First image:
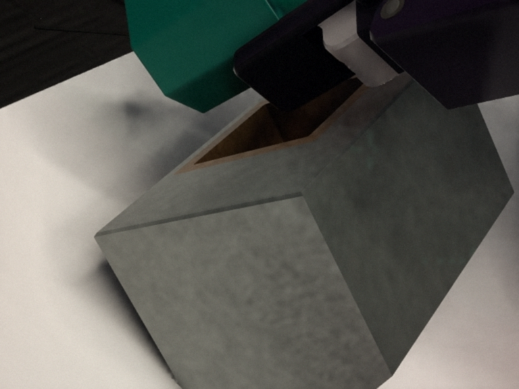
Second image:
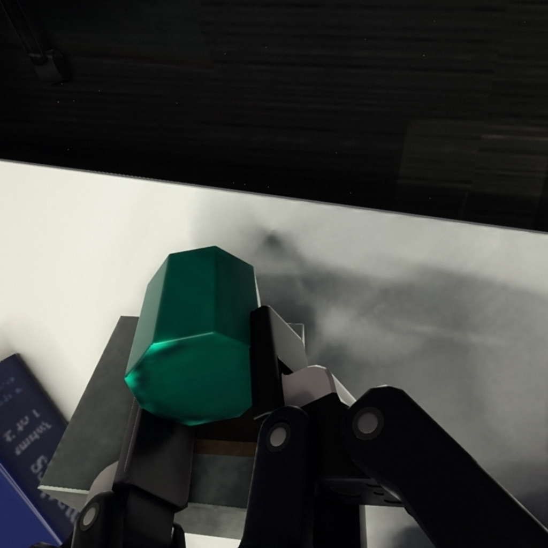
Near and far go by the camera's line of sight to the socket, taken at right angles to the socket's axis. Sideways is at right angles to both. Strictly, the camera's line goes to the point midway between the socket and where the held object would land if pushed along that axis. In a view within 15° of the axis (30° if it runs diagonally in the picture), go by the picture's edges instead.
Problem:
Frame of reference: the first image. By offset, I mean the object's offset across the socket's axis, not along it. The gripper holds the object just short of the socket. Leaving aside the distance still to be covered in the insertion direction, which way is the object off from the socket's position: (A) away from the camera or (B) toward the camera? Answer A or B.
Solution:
B
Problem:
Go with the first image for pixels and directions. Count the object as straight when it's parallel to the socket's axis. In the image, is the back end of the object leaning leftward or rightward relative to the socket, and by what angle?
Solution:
Leftward, 7°
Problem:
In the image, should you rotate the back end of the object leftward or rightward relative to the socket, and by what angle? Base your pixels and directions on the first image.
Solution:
Rightward, 7°
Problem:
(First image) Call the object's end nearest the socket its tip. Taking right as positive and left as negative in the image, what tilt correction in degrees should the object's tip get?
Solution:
-7°
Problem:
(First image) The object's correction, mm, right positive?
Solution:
-1.5 mm
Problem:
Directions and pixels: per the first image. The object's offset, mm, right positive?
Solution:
1.5 mm
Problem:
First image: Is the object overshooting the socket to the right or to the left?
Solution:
right
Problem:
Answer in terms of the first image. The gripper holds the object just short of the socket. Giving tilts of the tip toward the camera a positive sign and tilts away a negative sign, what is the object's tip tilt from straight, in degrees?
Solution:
+2°
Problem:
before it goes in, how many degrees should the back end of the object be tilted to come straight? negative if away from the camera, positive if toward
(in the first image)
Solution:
+2°
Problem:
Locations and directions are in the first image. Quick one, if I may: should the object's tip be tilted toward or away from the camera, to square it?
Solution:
Away
